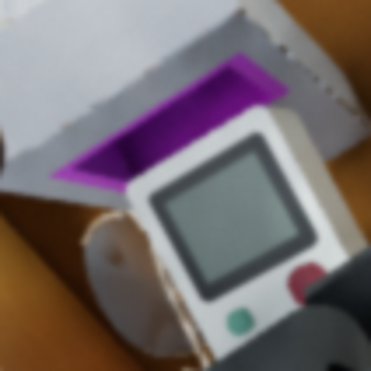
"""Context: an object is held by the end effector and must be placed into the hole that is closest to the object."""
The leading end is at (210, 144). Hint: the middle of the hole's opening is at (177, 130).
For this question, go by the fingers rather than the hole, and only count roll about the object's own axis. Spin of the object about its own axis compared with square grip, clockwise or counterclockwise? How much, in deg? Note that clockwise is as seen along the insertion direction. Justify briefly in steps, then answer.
Across its leading end, its midline runs from (147, 182) to (276, 103)
Square in the fingers, that would run from (143, 182) to (279, 104)
So it's rolled about 6° counterclockwise
=> 6 degrees counterclockwise
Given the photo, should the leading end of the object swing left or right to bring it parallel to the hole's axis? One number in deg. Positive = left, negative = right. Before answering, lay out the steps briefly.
Leading end at (210, 144)
30 mm back along its center line: (269, 251)
If it were straight, that would be at (264, 251)
The difference has a component of 4.8 px right
At about 4.22 px/mm, that's 4.8 / 4.22 = 1.1 mm
Its back end leans asin(1.1 / 30) = 2° that way, so its leading end points left
=> -2
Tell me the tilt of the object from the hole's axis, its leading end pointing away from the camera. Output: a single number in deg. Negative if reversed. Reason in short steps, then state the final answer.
If it were straight, the object would be seen about 69° from end-on
It's seen about 80° from end-on
Its back end leans 80 - 69 = 11° away from the camera, so its leading end points toward the camera
=> -11
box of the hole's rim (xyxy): [69, 65, 273, 184]
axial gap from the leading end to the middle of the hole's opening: 5.9 mm
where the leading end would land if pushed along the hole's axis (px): (200, 124)
